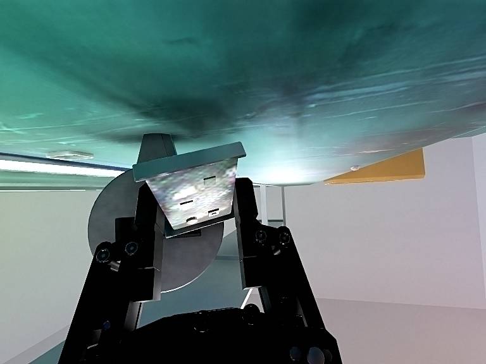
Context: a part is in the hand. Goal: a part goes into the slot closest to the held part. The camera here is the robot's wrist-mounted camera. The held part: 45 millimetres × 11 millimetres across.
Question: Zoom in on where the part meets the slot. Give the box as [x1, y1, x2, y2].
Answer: [80, 90, 350, 360]
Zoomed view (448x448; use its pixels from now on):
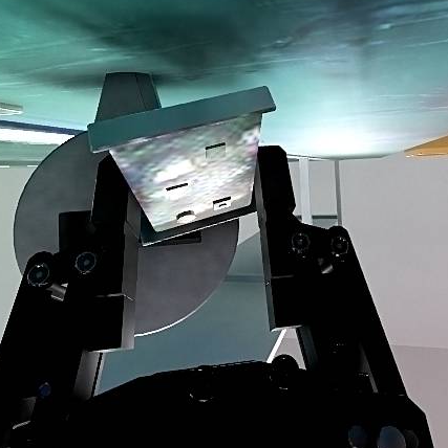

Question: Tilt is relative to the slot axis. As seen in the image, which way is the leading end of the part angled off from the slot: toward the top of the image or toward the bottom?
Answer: bottom

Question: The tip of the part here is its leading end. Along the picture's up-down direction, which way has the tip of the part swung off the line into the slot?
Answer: Downward

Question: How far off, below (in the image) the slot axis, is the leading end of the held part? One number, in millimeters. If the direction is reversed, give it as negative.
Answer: -5.0

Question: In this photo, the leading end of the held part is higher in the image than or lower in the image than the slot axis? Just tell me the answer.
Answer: Higher

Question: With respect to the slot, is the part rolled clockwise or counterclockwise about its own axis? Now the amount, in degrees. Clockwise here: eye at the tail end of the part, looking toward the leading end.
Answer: 13 degrees counterclockwise

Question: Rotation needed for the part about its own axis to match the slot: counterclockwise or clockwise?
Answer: Clockwise

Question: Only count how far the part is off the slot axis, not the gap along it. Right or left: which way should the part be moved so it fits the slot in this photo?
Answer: left

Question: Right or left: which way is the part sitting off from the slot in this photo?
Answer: right

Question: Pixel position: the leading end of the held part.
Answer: [203, 213]

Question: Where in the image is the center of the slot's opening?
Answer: [132, 228]

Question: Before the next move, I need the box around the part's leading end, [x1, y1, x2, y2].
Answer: [137, 184, 266, 246]

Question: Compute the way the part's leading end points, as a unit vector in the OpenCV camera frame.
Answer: [-0.09, 0.48, 0.87]

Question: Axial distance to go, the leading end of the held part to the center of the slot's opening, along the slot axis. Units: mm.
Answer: Can't tell exactly from nearly end-on: about 0 to 9 mm. A side view would settle it.

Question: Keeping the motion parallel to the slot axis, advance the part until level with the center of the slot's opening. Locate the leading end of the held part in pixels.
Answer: [203, 212]

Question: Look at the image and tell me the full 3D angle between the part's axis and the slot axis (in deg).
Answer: 27
